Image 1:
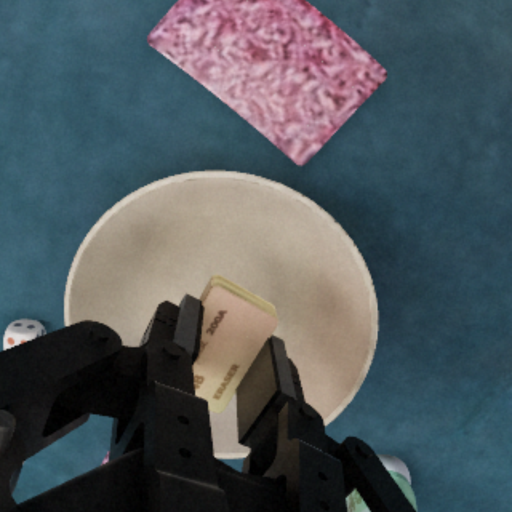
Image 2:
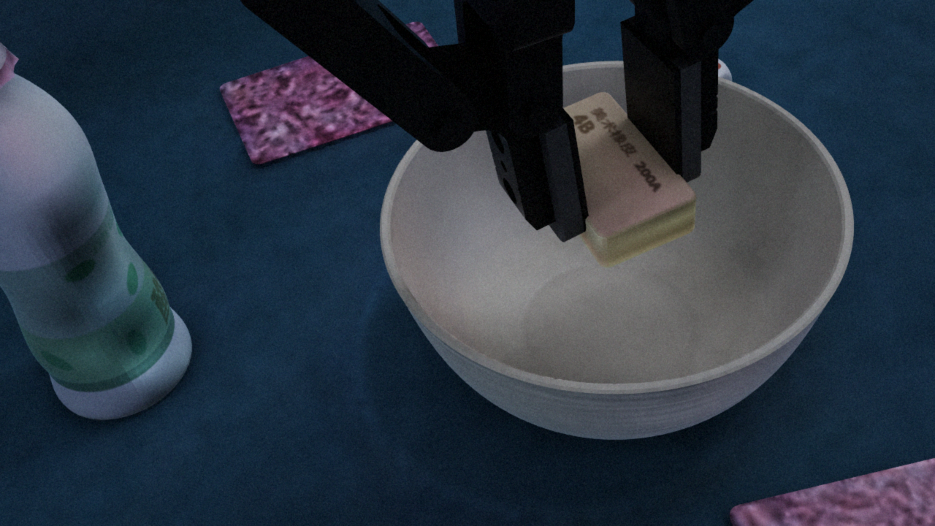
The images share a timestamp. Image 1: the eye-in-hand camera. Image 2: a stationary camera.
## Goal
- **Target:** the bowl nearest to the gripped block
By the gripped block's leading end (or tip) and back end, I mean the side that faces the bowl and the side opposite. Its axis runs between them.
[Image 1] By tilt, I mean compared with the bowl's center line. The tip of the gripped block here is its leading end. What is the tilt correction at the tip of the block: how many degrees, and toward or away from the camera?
3° toward the camera
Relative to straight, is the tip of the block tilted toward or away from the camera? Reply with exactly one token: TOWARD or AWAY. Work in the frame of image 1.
AWAY
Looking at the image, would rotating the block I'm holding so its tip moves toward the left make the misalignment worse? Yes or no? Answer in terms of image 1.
Yes
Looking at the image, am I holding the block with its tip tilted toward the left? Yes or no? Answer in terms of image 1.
Yes
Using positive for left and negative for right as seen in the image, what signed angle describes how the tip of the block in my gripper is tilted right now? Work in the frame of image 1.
6°
